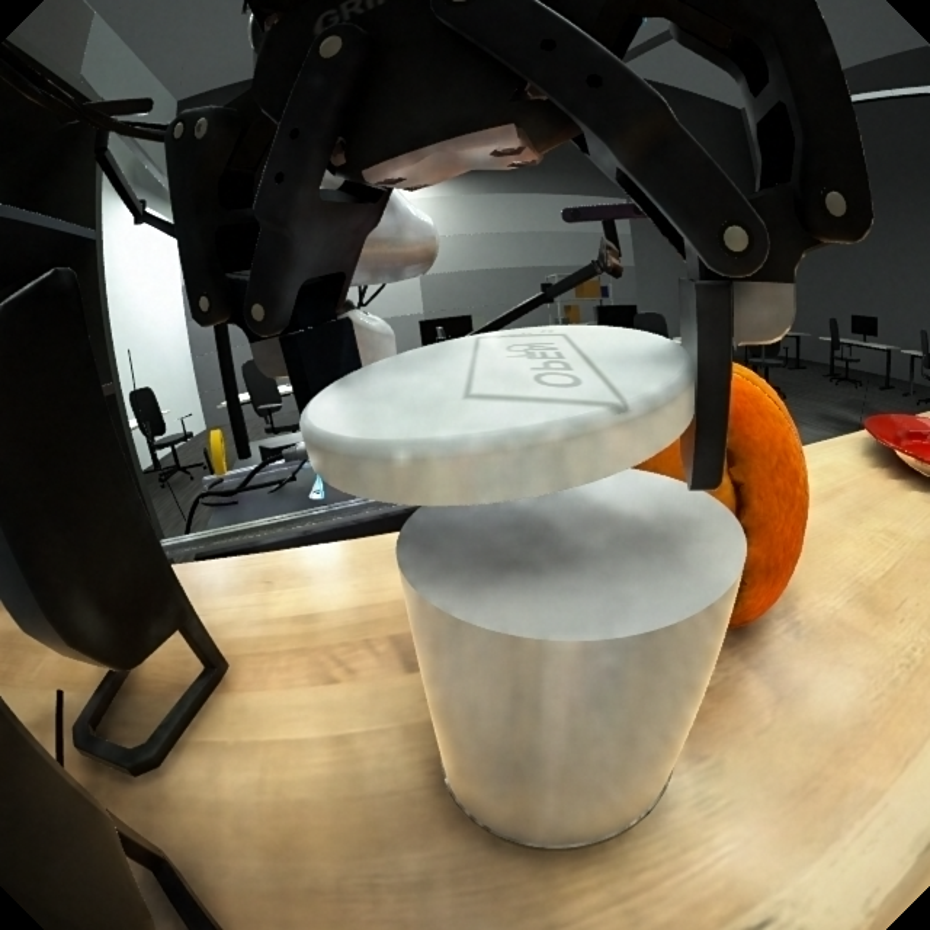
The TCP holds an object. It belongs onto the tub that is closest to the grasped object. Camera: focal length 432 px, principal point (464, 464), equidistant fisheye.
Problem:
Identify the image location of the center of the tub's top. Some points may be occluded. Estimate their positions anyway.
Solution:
(571, 521)
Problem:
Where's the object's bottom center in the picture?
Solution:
(497, 402)
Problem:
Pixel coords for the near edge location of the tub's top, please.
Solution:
(591, 642)
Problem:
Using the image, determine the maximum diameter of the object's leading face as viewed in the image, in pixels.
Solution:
386 px
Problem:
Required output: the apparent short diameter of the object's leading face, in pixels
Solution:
142 px
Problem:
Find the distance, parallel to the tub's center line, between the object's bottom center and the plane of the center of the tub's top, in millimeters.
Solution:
24.6 mm
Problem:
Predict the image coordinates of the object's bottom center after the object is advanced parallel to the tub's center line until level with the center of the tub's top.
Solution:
(505, 510)
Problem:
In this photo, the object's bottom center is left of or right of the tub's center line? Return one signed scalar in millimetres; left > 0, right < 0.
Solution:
14.3
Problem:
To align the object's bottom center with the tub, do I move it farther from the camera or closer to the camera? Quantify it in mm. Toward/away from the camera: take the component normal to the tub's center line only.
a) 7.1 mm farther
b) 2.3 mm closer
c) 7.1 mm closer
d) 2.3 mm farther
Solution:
c
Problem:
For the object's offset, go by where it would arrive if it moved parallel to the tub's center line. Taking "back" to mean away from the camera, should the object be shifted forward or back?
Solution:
forward
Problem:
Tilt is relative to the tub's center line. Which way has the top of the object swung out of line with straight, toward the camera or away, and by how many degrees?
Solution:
Toward the camera, 8°
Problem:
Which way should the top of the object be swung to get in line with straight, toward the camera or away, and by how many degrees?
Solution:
Away from the camera, 8°
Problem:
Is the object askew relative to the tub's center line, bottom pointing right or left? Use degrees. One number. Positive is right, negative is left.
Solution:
4
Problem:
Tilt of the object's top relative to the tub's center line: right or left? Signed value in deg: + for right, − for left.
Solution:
-4
